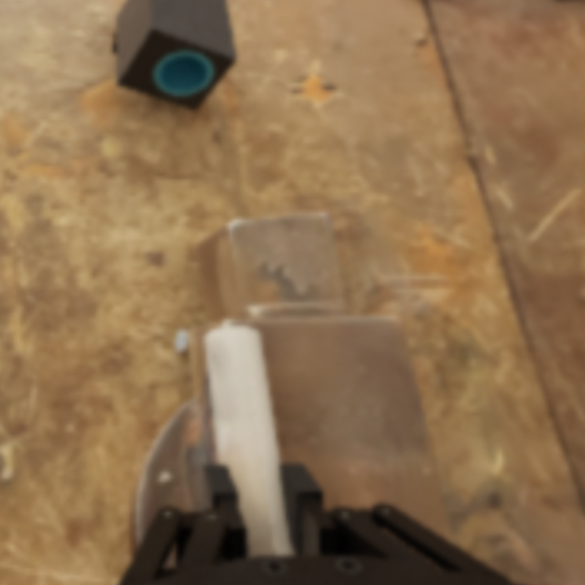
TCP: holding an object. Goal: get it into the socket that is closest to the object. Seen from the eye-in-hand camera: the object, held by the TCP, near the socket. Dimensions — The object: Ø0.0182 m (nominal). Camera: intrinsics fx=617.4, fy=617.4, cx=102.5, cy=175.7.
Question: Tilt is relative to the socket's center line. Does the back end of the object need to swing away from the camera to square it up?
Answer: No
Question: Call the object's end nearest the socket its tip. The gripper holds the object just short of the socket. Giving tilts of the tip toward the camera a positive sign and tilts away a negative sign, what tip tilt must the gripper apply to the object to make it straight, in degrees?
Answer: -5°
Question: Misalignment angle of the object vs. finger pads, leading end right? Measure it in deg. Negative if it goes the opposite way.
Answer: 0
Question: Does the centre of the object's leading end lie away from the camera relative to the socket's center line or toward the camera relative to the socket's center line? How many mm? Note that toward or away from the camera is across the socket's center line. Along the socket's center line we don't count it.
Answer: 12.9 mm away
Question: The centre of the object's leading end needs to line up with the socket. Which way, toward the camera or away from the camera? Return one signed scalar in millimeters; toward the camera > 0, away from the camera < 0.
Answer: +12.9
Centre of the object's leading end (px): x=231, y=335
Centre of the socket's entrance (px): x=183, y=74
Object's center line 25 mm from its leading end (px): x=242, y=413
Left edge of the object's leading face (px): x=204, y=337
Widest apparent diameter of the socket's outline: 49 px
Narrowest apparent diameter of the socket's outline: 35 px
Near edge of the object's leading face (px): x=231, y=326
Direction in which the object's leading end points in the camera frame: [-0.01, -0.83, 0.55]
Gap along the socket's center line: 115.8 mm
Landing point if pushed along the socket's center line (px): x=202, y=93
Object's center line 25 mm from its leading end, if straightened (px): x=241, y=411
